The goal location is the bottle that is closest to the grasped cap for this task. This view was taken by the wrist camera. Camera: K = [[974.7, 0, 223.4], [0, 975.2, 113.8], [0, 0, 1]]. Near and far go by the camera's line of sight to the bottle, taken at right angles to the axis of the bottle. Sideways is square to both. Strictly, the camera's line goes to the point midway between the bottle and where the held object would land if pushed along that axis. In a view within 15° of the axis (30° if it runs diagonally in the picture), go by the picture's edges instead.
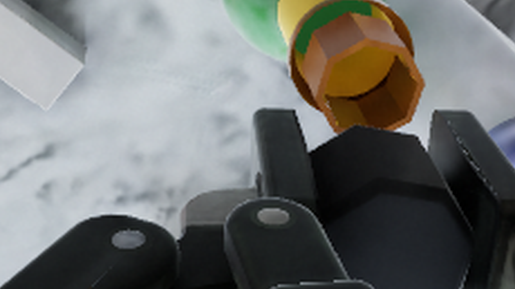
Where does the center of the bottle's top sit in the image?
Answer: (370, 91)
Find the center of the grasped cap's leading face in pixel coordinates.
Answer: (363, 192)
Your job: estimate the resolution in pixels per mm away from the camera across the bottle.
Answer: 4.6
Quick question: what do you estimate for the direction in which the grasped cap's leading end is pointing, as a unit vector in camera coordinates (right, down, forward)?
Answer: [-0.06, -0.41, 0.91]
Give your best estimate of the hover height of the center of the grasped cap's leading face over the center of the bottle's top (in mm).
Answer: 32.2 mm
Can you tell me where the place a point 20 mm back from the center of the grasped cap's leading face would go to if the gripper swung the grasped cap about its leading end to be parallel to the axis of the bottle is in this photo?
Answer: (391, 253)
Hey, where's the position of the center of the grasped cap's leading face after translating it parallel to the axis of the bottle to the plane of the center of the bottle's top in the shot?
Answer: (330, 118)
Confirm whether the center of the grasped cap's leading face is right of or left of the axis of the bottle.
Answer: left
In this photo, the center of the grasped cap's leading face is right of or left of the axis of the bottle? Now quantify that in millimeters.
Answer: left, 9.4 mm
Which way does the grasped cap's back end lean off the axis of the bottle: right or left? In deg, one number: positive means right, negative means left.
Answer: -1
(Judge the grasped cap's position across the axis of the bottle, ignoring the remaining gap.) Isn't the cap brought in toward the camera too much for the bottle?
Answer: No
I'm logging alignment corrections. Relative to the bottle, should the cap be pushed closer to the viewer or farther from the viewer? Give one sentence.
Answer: It should be pushed closer to the viewer.
